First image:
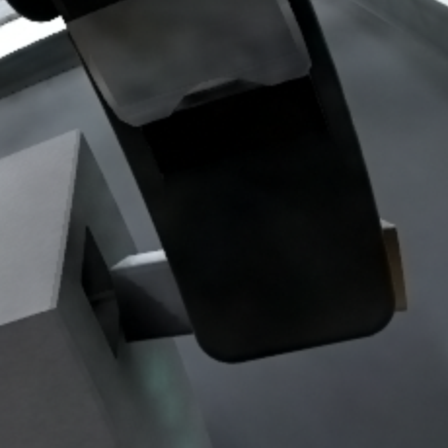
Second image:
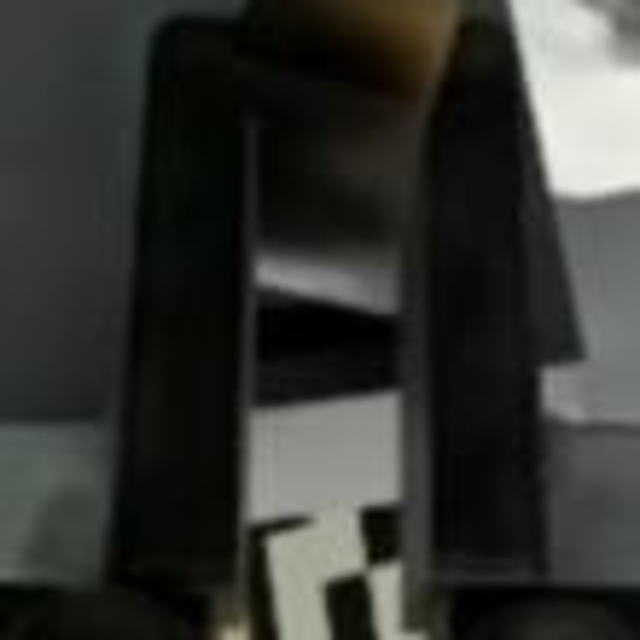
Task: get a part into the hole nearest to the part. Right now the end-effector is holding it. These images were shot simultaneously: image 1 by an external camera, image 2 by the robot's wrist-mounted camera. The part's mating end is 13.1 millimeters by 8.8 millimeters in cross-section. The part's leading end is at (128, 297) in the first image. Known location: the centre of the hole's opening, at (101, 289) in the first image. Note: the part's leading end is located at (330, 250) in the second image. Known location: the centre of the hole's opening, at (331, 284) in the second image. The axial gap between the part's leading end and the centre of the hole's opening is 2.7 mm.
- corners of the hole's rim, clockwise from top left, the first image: (86, 222), (119, 294), (117, 362), (80, 284)
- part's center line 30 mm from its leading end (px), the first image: (377, 264)
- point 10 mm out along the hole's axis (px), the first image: (180, 266)
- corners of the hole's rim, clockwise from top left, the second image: (227, 233), (415, 207), (438, 334), (243, 362)
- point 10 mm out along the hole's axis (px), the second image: (327, 238)
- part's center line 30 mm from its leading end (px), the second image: (347, 38)
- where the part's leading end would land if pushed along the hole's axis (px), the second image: (331, 262)
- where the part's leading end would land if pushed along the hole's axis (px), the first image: (107, 303)
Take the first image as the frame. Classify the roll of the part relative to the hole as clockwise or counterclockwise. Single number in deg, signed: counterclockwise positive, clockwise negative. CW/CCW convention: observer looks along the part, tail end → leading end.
-23
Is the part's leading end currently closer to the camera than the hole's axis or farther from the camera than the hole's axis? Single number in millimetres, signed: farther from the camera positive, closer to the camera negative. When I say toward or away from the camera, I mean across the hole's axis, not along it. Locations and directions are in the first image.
0.6
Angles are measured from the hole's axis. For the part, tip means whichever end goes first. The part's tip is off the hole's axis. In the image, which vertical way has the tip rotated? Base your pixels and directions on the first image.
Up
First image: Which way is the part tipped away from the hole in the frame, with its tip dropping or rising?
rising
